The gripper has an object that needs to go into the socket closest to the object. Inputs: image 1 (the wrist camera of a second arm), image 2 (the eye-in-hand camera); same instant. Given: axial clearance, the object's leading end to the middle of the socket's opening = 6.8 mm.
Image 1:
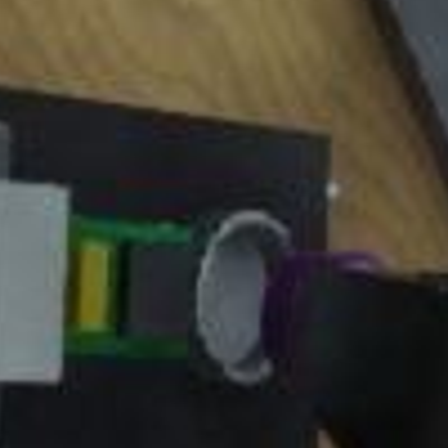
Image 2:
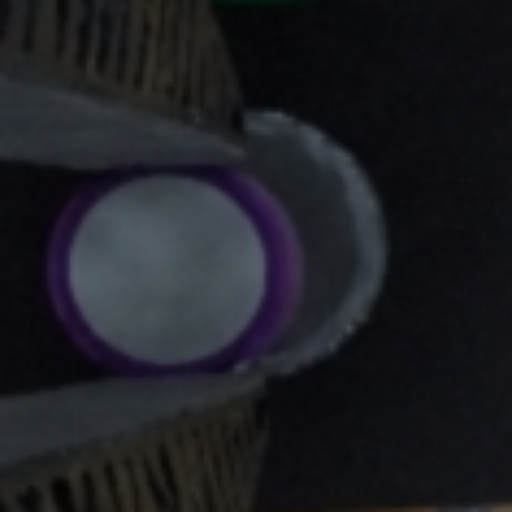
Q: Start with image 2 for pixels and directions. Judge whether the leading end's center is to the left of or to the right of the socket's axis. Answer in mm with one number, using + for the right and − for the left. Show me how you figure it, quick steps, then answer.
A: Leading end at (191, 270), socket at (239, 244)
Gap along the axis ≈ 6.8 mm
Pushed straight in, it lands at (206, 268)
Its miss has a component of 33.4 px to the left
Scale that way ≈ 12.33 px/mm
Offset = 33.4 / 12.33 = 2.7 mm
Answer: -2.7
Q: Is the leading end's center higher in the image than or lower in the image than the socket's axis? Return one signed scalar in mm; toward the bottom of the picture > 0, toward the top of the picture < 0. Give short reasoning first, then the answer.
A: Leading end at (191, 270), socket at (239, 244)
Gap along the axis ≈ 6.8 mm
Pushed straight in, it lands at (206, 268)
Its miss has a component of 23.6 px toward the bottom of the picture
Scale that way ≈ 11.87 px/mm
Offset = 23.6 / 11.87 = 2.0 mm
Answer: 2.0
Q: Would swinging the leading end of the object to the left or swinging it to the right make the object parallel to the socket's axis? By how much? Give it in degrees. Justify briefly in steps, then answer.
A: Leading end at (191, 270)
10 mm back along its center line: (167, 269)
If it were straight, that would be at (166, 272)
The difference has a component of 1.1 px to the right
At about 13.42 px/mm, that's 1.1 / 13.42 = 0.1 mm
Its rear end leans asin(0.1 / 10) = 1° that way, so its leading end points to the left
Answer: right, 1°
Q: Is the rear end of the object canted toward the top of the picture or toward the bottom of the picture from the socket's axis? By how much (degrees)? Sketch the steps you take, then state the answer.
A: Leading end at (191, 270)
10 mm back along its center line: (167, 269)
If it were straight, that would be at (166, 272)
The difference has a component of 3.0 px toward the top of the picture
At about 12.88 px/mm, that's 3.0 / 12.88 = 0.2 mm
Its rear end leans asin(0.2 / 10) = 1° that way, so its leading end points toward the bottom of the picture
Answer: up, 1°
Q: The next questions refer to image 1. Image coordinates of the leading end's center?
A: (301, 320)
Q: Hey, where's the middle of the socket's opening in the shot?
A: (252, 297)
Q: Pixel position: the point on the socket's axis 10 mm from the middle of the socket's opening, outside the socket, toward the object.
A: (312, 299)
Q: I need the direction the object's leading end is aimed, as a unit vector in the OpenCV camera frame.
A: [-0.70, 0.02, 0.72]
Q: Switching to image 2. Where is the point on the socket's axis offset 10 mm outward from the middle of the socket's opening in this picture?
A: (218, 246)
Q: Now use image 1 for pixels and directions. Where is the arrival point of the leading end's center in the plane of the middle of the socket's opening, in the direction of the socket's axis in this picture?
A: (260, 318)
